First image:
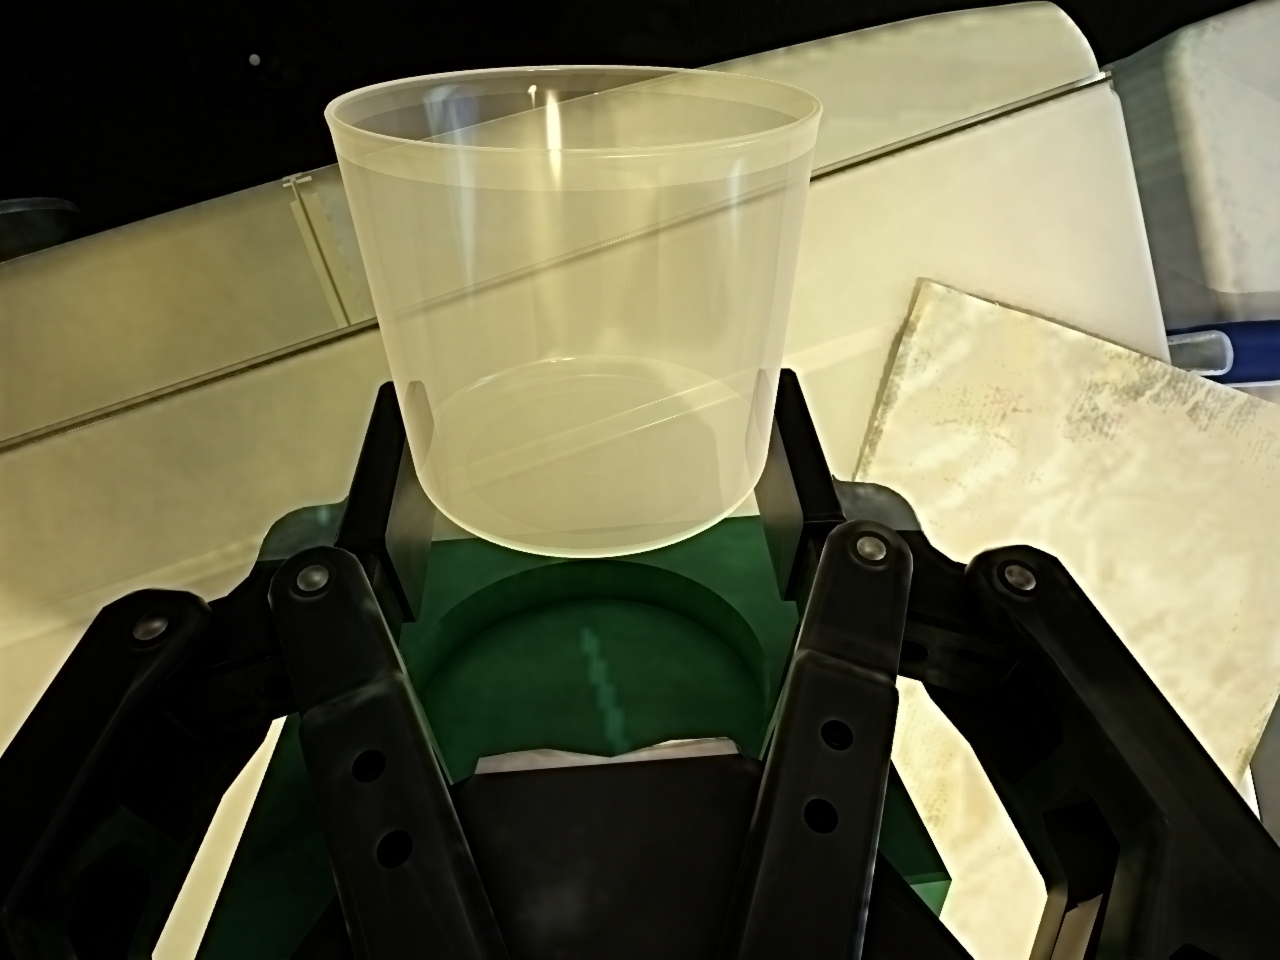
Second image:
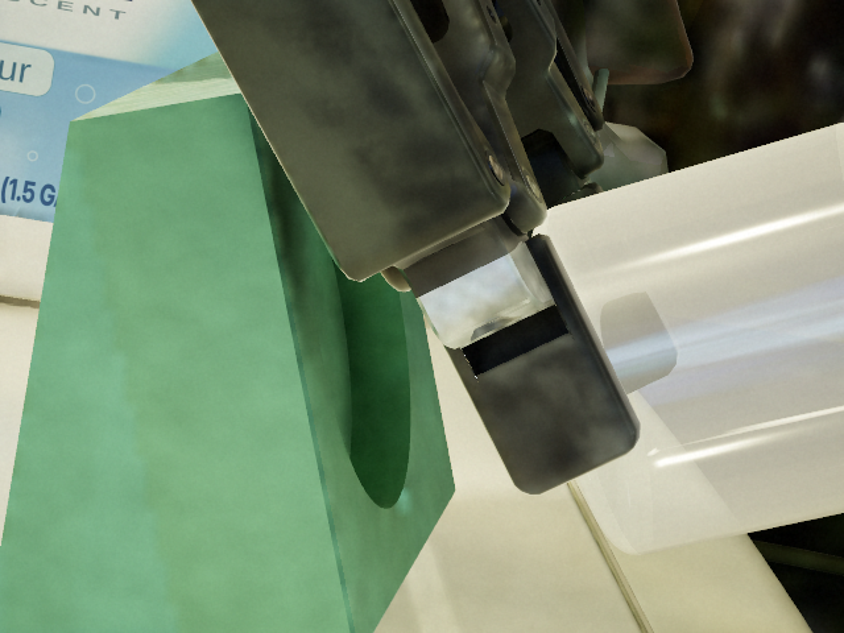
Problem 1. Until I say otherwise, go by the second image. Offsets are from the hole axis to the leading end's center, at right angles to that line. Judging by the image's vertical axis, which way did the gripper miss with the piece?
Down
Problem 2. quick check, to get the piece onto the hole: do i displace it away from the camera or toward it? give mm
away from the camera, 1 mm
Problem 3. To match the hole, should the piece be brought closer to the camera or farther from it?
Farther
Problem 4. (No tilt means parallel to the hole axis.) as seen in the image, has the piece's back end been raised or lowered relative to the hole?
it's been raised.
